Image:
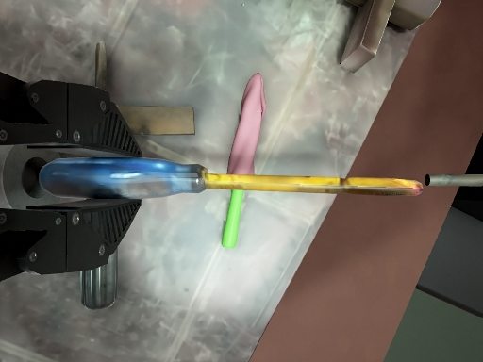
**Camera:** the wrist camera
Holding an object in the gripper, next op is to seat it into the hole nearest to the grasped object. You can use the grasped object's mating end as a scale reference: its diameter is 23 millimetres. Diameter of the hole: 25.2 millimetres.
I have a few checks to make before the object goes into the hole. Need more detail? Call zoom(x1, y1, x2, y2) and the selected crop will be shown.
zoom(0, 80, 210, 290)
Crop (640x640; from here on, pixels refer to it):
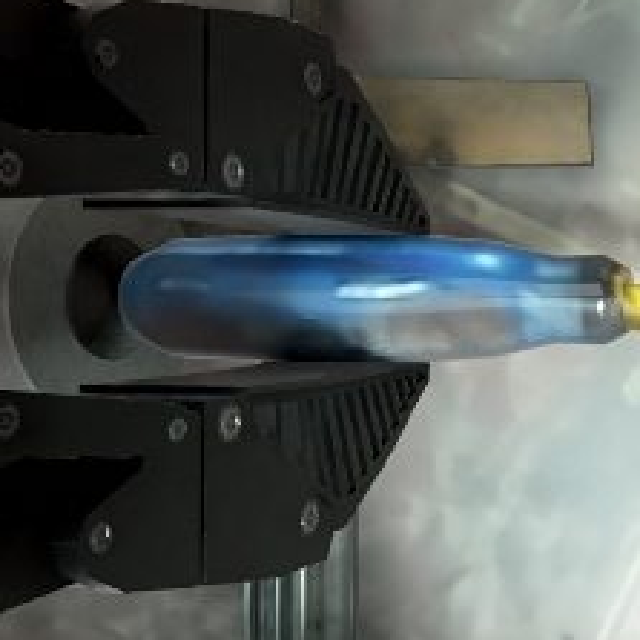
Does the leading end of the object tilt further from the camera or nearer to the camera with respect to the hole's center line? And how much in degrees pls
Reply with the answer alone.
Nearer, 2°
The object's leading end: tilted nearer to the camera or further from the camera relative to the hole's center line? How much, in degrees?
Nearer, 2°
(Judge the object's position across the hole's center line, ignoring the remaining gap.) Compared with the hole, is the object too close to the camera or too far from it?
Too close
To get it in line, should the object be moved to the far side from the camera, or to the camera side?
To the far side from the camera, 4.3 mm.
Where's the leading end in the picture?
(139, 297)
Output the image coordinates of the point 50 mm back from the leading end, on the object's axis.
(385, 301)
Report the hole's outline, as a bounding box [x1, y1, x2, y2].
[64, 233, 157, 360]
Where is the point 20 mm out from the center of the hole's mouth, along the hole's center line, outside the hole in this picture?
(206, 298)
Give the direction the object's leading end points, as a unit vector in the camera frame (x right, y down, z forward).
[-1.00, -0.02, 0.08]
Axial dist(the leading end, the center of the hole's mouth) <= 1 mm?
No
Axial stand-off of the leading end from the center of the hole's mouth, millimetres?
8.8 mm
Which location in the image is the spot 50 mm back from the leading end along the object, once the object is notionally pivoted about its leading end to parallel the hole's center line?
(381, 300)
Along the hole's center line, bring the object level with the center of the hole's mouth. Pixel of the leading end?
(98, 296)
